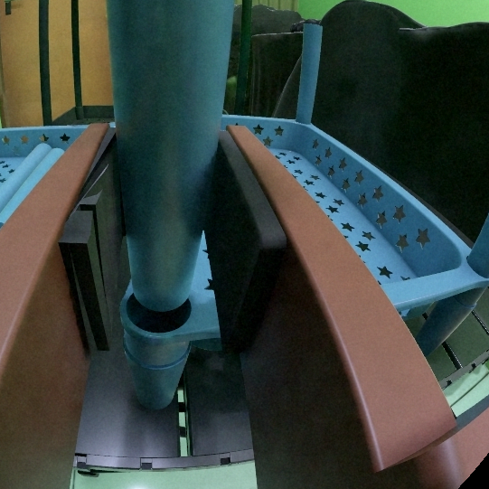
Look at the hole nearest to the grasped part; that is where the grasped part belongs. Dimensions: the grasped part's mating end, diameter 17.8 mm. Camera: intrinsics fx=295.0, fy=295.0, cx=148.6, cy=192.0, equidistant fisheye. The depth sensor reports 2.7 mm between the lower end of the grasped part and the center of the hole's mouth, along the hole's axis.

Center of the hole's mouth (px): [158, 306]
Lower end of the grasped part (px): [161, 288]
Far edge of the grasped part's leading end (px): [162, 265]
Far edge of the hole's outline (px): [159, 283]
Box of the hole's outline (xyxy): [126, 283, 191, 332]
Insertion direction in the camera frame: [0.00, 0.89, 0.47]
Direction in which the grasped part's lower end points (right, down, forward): [0.01, 0.78, 0.62]
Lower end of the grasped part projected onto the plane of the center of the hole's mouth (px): [161, 294]
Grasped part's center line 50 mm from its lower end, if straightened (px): [166, 124]

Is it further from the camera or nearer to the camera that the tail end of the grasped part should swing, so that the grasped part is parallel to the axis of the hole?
Further

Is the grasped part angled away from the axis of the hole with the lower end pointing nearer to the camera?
No

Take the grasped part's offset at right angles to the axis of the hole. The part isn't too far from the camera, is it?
Yes, it is.

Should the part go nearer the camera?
Yes
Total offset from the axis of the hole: 0.0051 m
